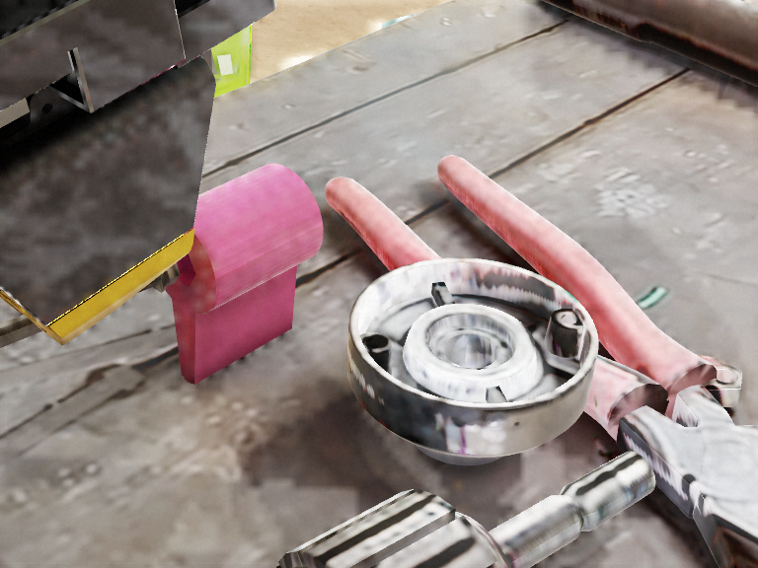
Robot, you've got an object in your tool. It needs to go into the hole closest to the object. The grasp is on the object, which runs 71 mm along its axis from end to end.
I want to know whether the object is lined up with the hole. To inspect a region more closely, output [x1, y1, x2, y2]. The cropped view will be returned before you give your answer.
[130, 240, 230, 340]
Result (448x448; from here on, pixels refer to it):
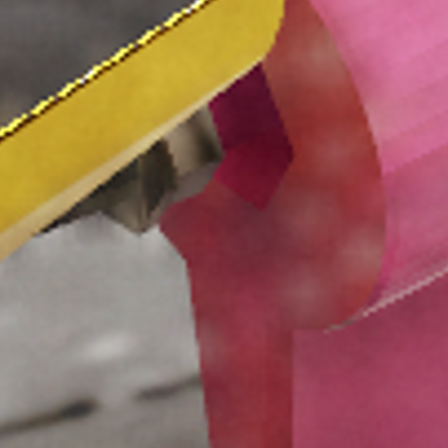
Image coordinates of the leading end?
(182, 129)
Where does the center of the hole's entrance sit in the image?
(225, 110)
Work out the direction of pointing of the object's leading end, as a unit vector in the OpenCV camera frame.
[0.67, -0.32, 0.66]
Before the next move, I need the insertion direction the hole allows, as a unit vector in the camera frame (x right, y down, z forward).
[0.68, -0.39, 0.62]
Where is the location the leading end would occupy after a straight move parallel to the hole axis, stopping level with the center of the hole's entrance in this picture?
(220, 111)
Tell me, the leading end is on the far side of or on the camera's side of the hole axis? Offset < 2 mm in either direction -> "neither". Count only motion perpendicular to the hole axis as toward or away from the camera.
neither
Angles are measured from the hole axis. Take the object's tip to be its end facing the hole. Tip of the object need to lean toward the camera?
Yes
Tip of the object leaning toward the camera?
No
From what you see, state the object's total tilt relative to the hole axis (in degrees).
5
